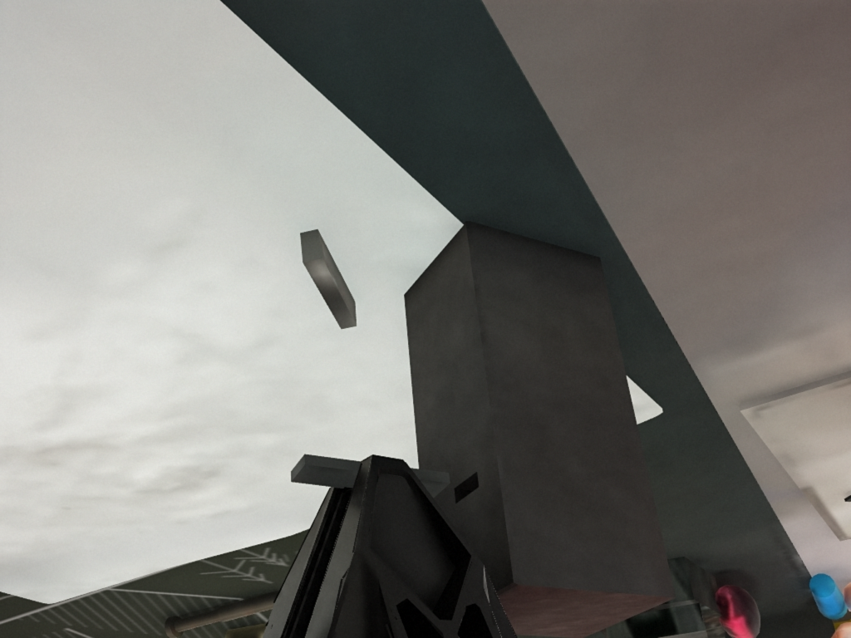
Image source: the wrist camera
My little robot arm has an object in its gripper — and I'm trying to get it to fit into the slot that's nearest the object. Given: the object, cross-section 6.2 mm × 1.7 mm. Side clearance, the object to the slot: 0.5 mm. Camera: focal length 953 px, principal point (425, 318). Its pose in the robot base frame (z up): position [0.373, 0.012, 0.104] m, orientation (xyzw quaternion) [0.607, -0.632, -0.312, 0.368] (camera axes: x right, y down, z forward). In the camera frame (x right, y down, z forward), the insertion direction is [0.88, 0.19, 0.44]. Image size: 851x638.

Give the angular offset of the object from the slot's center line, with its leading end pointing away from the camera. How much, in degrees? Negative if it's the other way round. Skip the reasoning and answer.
1
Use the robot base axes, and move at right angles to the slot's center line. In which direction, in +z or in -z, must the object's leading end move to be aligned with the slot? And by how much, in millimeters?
-z, 1.2 mm
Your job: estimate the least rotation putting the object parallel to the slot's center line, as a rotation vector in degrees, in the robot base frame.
[-1, 0, 0]
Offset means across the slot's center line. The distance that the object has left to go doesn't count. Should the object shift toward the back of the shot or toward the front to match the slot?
Toward the back
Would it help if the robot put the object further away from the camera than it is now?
Yes
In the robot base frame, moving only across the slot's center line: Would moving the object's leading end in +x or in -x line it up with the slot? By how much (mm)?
-x, 1.7 mm
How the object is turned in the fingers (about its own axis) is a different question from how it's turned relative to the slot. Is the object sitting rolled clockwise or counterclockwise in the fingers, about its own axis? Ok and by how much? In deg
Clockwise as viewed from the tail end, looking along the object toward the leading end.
0°
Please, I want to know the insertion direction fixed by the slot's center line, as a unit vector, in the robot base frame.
[-0.47, -0.88, 0.00]
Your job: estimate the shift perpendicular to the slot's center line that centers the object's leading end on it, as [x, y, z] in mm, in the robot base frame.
[-1.7, 0.9, -1.2]
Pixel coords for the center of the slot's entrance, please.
(466, 487)
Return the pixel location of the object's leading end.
(441, 486)
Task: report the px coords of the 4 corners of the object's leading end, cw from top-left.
(430, 489), (450, 472), (452, 483), (432, 499)
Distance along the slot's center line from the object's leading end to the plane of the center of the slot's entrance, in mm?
5.7 mm
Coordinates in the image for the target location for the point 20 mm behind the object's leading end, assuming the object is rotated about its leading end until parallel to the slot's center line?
(318, 470)
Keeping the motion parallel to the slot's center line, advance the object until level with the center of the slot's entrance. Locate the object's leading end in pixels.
(473, 490)
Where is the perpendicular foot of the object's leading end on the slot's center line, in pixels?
(434, 483)
